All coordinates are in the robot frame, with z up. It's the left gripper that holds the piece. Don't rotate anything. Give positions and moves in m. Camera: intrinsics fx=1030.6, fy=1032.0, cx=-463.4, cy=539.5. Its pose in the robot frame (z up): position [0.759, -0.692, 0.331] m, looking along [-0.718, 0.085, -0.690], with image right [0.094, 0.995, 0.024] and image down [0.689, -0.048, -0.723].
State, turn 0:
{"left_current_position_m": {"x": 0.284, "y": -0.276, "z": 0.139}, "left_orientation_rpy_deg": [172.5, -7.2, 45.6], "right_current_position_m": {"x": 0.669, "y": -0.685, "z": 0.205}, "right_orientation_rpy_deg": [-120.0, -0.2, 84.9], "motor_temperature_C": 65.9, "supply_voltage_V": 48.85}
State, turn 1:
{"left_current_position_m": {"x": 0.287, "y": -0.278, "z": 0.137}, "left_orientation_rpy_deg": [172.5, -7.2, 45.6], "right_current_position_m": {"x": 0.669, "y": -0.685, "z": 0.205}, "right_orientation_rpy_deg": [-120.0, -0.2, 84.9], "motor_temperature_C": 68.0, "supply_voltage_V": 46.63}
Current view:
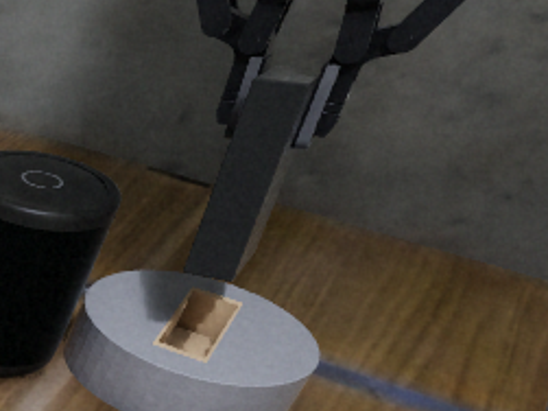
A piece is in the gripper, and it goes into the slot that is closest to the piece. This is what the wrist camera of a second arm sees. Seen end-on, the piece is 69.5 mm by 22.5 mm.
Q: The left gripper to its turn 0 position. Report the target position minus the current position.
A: {"x": -0.003, "y": 0.002, "z": 0.002}
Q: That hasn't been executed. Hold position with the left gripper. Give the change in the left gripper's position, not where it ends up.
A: {"x": 0.000, "y": 0.000, "z": 0.000}
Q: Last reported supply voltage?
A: 46.63 V
